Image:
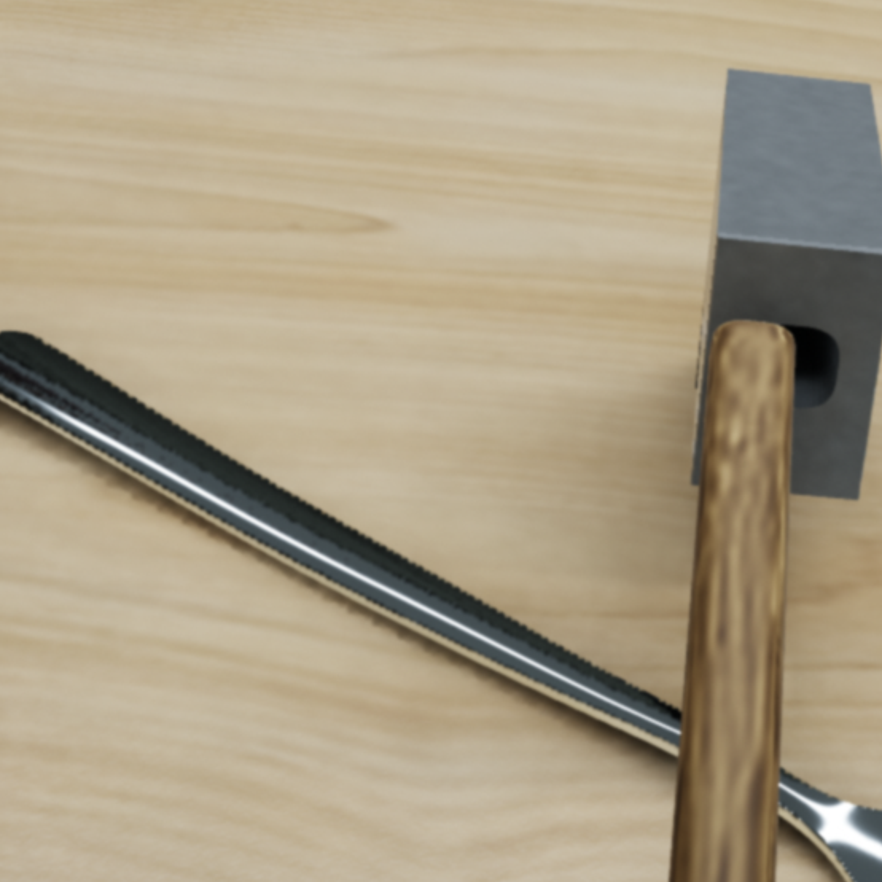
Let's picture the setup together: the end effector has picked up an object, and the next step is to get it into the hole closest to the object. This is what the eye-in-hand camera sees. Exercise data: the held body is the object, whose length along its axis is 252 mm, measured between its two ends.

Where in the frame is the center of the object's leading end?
x=752, y=348

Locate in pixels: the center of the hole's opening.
x=792, y=367

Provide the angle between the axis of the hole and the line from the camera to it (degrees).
27.9

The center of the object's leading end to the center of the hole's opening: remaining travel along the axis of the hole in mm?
24.2 mm

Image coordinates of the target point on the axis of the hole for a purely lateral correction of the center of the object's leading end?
x=795, y=492

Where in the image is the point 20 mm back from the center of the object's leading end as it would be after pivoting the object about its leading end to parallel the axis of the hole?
x=750, y=468

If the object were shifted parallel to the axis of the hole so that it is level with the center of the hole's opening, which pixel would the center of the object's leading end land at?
x=754, y=236

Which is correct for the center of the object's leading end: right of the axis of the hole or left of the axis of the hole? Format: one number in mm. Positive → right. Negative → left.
-3.8

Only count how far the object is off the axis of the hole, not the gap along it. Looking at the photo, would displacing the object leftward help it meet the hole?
No

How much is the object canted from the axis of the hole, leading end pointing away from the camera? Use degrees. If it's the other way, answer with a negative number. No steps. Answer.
-15.6

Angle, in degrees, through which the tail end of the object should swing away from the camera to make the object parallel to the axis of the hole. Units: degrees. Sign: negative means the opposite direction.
-15.6

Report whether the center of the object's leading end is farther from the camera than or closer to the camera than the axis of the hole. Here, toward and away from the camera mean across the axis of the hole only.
Closer

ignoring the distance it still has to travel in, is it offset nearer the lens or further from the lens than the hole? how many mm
nearer the lens, 14.7 mm

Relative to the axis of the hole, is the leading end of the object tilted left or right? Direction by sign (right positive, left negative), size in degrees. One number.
1.9
